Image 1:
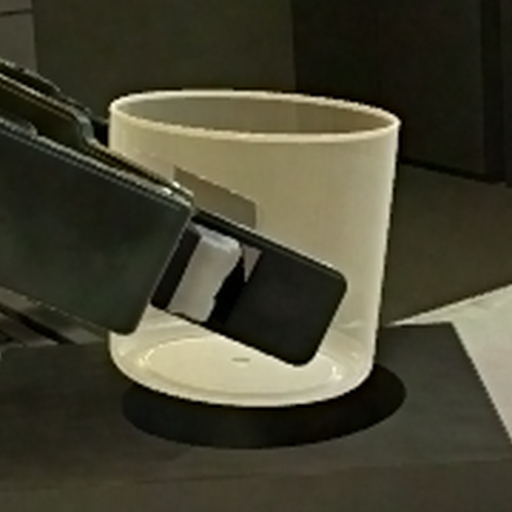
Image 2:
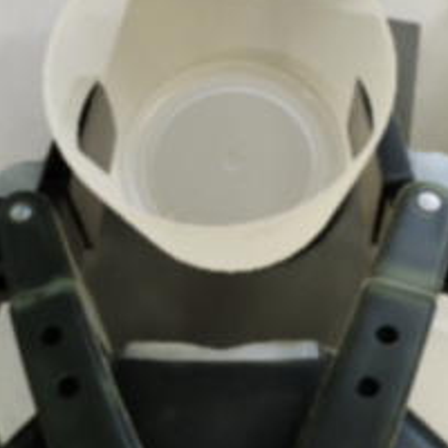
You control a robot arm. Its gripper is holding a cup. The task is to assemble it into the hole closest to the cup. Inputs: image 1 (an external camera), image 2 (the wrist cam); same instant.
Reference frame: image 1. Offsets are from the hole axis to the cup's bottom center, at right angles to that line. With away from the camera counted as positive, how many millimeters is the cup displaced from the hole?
2 mm
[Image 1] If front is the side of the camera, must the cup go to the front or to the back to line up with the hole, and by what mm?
To the front, 2 mm.
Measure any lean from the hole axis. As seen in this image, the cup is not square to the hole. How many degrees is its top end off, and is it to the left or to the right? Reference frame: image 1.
6 degrees, to the right
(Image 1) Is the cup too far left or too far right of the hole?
left
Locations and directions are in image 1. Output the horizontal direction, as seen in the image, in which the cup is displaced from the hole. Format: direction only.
left
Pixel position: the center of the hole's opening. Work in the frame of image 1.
[262, 394]
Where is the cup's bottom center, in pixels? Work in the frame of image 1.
[240, 368]
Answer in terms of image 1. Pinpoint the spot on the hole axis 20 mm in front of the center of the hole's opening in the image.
[257, 310]
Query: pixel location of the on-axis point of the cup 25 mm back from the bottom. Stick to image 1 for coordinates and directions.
[246, 262]
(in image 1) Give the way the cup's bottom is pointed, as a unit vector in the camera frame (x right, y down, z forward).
[-0.05, 0.99, 0.13]
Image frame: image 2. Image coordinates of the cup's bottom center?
[232, 163]
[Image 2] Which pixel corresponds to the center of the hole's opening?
[244, 153]
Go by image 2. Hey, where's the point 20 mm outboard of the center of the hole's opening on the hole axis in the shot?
[243, 134]
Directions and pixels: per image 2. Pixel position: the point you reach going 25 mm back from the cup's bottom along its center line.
[227, 128]
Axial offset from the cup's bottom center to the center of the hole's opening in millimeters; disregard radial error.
6 mm
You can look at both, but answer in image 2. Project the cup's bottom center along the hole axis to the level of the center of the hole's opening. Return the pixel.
[233, 168]
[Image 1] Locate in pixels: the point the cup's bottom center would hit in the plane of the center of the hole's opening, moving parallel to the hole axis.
[241, 392]
